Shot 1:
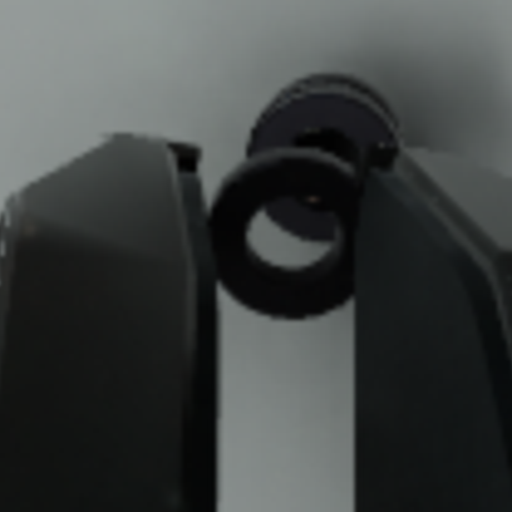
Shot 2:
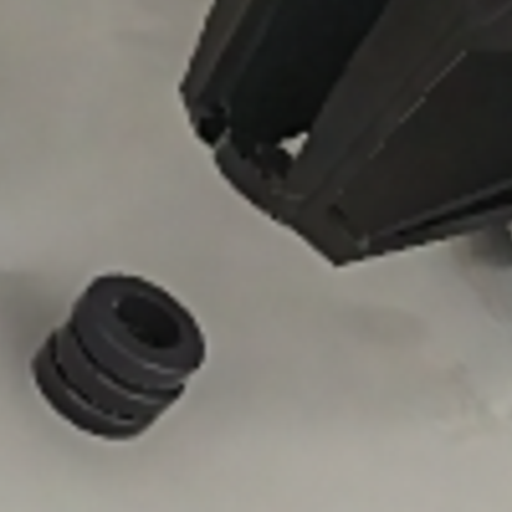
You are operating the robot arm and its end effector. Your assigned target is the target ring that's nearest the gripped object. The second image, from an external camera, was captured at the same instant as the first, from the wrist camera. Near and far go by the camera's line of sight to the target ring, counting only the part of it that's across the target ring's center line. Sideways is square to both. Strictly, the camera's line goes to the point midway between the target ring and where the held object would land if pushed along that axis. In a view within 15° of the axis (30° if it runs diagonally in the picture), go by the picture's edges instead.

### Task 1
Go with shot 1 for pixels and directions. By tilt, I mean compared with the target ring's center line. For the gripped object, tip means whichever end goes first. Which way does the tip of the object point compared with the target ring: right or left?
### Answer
Left
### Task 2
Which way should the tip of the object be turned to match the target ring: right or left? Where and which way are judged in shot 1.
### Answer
Right
